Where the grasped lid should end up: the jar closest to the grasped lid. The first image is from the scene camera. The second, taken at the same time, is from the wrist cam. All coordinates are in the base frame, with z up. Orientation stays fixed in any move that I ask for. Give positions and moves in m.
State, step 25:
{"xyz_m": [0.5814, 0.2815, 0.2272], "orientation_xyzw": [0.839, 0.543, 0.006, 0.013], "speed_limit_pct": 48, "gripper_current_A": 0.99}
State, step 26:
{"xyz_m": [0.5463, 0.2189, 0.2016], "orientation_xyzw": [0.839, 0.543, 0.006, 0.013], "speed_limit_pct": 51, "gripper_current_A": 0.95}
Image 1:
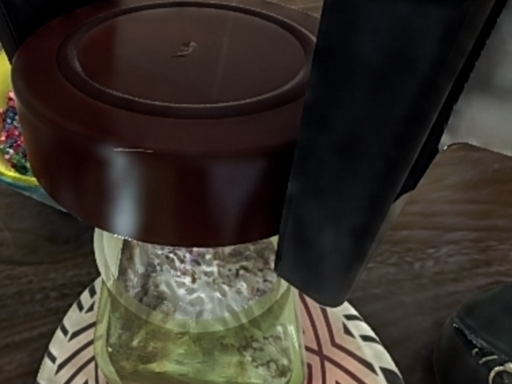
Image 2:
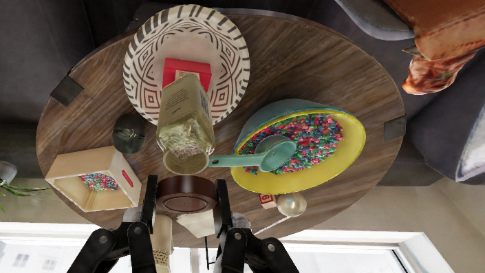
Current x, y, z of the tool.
[0.5463, 0.2189, 0.2016]

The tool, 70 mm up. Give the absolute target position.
[0.5463, 0.2189, 0.2716]

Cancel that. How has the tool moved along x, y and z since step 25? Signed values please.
[-0.0351, -0.0626, -0.0256]
